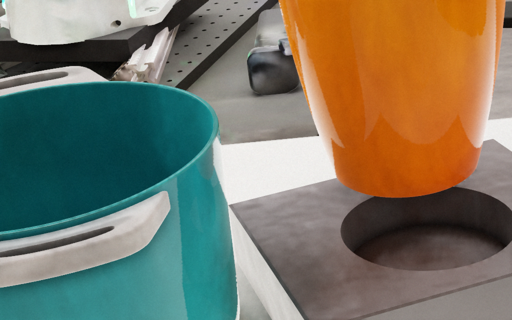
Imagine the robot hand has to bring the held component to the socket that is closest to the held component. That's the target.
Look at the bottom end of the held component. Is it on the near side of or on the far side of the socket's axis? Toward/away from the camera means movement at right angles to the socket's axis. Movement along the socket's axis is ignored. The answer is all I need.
far side
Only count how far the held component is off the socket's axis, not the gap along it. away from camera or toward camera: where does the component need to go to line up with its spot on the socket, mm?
toward camera, 20.0 mm
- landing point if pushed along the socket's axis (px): x=407, y=199
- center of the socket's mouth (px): x=427, y=224
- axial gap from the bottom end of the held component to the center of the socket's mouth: 13.6 mm
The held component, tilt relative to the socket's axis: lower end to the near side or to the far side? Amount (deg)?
0°
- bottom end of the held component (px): x=405, y=166
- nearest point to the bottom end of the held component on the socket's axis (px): x=425, y=190
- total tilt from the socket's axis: 1°
